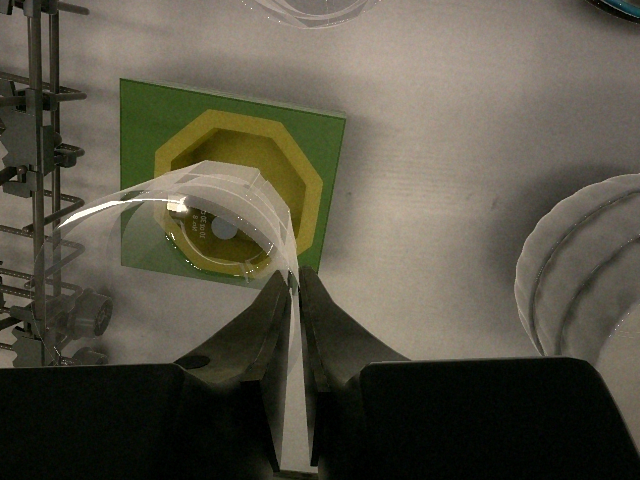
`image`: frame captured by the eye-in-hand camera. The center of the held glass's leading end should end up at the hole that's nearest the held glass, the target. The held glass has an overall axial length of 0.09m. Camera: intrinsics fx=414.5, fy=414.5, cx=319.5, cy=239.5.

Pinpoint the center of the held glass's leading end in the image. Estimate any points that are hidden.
[226, 223]

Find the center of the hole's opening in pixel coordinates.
[236, 200]

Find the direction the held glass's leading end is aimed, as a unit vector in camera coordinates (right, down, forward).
[-0.01, -0.38, 0.93]

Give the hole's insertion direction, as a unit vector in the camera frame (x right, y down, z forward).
[0.05, -0.36, 0.93]

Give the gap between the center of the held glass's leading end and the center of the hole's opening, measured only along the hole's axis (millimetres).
5.8

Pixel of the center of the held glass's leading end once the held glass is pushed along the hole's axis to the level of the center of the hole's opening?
[229, 219]

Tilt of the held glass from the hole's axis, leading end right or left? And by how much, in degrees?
4° left

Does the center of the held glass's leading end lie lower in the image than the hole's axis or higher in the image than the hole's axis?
Lower

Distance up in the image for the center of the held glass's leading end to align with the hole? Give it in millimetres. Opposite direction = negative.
10.5

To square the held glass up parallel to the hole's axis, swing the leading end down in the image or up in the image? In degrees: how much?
1° down

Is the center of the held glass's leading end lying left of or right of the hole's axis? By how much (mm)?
4.1 mm left
